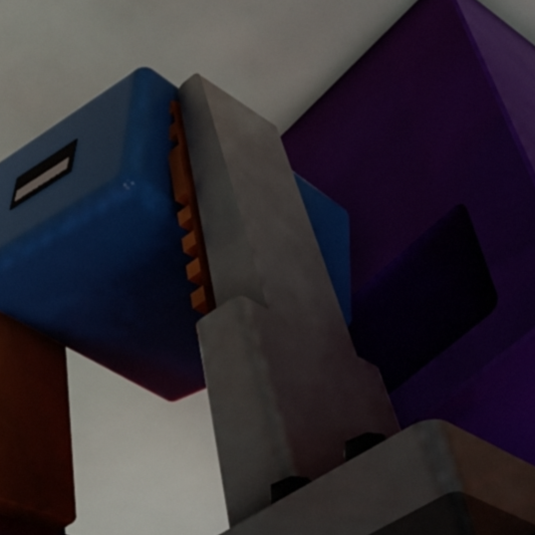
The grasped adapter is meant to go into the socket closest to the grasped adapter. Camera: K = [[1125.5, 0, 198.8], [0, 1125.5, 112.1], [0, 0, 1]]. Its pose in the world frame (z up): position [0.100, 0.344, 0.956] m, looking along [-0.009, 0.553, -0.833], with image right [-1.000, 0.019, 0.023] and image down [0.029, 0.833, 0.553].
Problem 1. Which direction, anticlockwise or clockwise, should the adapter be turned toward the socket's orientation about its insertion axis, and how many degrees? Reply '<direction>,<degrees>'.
anticlockwise,14
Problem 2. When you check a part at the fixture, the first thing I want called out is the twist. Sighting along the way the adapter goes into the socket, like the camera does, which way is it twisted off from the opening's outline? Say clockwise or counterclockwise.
clockwise
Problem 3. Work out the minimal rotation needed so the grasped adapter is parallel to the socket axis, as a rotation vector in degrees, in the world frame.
[4, 5, 6]
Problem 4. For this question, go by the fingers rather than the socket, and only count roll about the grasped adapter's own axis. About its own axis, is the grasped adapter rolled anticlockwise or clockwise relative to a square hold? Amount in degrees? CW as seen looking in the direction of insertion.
11 deg clockwise
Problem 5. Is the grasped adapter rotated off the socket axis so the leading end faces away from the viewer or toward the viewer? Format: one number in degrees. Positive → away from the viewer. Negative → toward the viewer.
9
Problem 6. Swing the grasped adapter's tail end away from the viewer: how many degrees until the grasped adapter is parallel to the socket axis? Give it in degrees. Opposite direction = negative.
9
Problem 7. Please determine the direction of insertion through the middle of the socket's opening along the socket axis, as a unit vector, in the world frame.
[-0.77, 0.64, 0.00]
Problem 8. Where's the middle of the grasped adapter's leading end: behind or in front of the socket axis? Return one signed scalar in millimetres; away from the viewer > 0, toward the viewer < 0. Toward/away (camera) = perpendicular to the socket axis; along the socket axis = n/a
11.2
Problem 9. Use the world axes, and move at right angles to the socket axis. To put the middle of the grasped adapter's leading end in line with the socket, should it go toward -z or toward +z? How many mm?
5.4 mm +z
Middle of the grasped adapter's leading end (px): (265, 313)
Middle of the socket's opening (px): (385, 328)
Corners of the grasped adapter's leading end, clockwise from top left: (189, 299), (355, 217), (358, 331), (179, 406)
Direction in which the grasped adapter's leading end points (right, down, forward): [0.71, 0.51, 0.49]
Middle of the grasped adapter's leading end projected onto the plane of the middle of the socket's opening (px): (325, 349)
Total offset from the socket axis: 13.4 mm
